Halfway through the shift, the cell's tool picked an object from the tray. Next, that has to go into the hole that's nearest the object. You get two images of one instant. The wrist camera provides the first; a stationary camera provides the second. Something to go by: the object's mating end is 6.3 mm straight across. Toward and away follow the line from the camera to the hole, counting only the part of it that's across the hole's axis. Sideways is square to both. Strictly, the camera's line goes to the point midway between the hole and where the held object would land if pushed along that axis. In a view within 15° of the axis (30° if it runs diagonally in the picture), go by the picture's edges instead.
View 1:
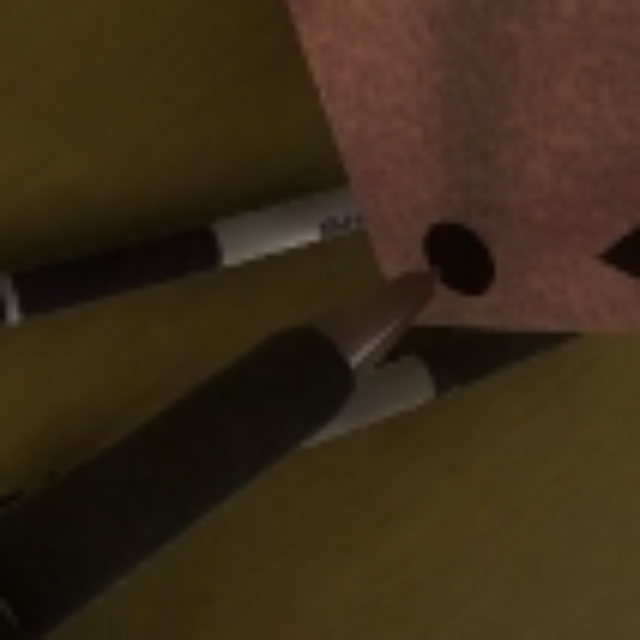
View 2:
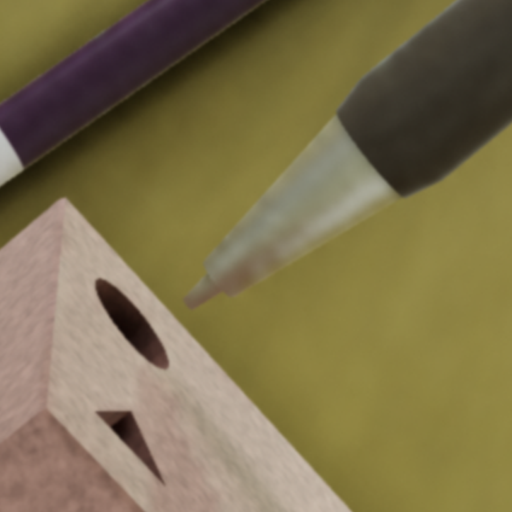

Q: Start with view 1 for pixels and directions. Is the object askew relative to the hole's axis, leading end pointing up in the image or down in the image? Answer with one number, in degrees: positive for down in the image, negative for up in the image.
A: 0

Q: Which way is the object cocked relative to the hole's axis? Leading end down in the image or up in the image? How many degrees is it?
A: 0°

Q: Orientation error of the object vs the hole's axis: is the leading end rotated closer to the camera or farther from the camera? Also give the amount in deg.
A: closer, 1°

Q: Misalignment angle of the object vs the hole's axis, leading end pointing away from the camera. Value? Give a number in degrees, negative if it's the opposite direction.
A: -1

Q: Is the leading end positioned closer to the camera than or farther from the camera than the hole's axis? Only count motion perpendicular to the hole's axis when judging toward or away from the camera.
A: closer

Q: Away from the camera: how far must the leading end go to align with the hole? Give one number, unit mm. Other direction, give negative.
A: 1.8
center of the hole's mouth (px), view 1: (458, 259)
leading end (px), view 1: (438, 270)
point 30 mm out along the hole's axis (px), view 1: (266, 408)
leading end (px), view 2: (187, 304)
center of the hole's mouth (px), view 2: (132, 323)
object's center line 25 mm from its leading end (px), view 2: (435, 98)
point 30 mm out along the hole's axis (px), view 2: (429, 84)
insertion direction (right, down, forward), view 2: [-0.74, 0.56, 0.38]
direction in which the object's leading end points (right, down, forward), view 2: [-0.73, 0.58, 0.37]
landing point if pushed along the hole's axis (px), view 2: (142, 340)
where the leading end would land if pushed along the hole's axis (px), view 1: (465, 249)

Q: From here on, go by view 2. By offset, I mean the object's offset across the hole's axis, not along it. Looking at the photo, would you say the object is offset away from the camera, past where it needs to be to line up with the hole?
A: No

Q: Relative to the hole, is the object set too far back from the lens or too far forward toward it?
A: Too far forward toward the lens, 0.9 mm.
